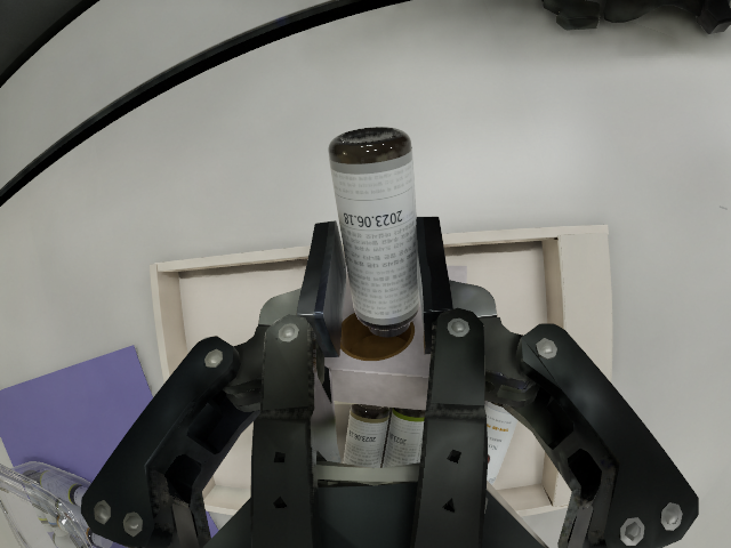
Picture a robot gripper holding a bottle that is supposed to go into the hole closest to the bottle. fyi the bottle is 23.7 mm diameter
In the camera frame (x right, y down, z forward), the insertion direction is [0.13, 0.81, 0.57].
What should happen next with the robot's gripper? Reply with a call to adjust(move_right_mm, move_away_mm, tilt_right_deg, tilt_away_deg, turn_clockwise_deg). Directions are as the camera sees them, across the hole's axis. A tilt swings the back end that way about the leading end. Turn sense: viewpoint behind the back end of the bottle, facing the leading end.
adjust(-5.7, 8.7, -1, 0, 0)
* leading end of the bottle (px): (388, 322)
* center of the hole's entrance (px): (375, 331)
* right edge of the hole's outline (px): (410, 326)
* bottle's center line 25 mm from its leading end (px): (382, 266)
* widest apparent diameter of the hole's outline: 71 px
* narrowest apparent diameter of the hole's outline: 49 px
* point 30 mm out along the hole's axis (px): (365, 271)
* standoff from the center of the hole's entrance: 12.1 mm
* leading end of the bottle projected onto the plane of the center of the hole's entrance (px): (391, 344)
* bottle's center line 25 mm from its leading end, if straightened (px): (381, 266)
